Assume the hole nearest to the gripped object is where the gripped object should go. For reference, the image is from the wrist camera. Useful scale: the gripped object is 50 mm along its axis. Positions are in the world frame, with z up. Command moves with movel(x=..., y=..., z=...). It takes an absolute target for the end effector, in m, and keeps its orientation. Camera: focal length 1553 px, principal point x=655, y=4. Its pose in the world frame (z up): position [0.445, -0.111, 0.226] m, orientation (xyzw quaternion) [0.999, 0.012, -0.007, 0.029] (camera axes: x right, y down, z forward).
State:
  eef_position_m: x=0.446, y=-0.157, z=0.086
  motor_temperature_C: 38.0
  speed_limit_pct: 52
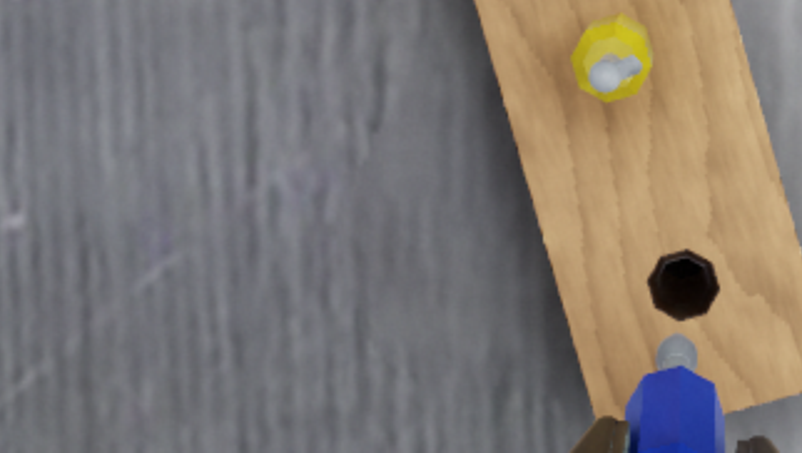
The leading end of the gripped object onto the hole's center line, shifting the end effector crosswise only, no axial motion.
movel(x=0.447, y=-0.159, z=0.086)
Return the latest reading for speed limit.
52%
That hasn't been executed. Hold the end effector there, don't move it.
movel(x=0.446, y=-0.157, z=0.086)
